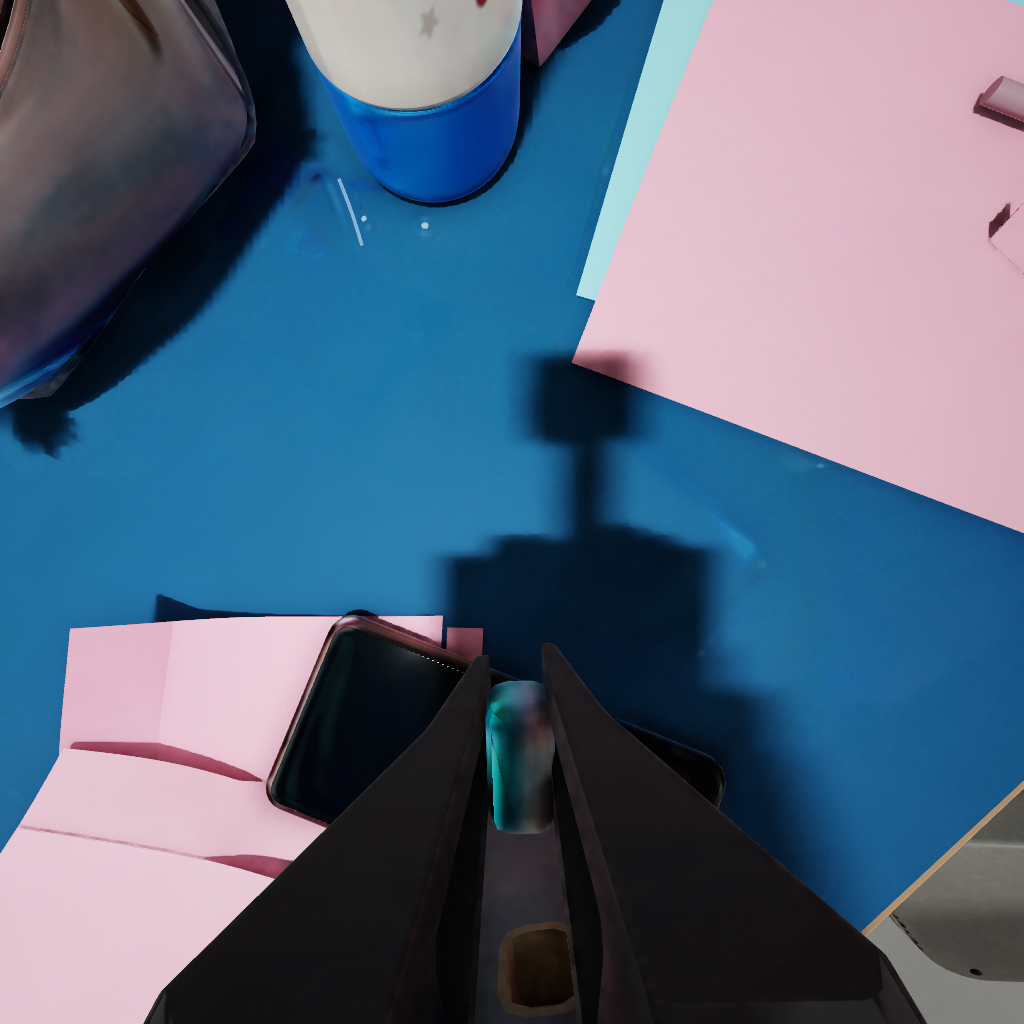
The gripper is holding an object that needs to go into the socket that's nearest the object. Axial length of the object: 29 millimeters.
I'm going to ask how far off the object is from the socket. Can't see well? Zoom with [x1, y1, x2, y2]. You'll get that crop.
[300, 534, 790, 1024]
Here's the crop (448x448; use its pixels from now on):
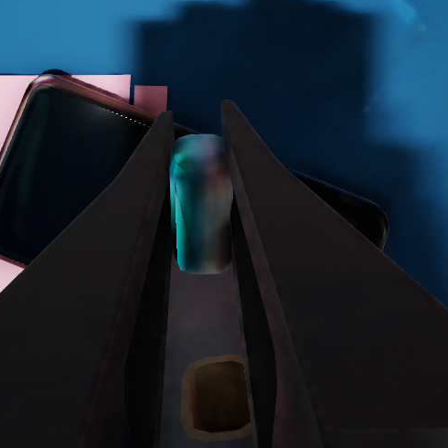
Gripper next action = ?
Swing the object's rear end 5.2 degrees left and 7.3 degrees to the far side, pivoting on its leading end. Then push it straight in.
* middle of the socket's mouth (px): (220, 393)
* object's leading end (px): (203, 256)
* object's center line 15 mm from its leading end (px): (202, 197)
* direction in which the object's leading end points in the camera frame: [0.03, 1.00, 0.08]
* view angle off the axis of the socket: 46.2 degrees
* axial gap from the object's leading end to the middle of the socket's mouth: 32.0 mm
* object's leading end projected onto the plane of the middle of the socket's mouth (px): (220, 394)
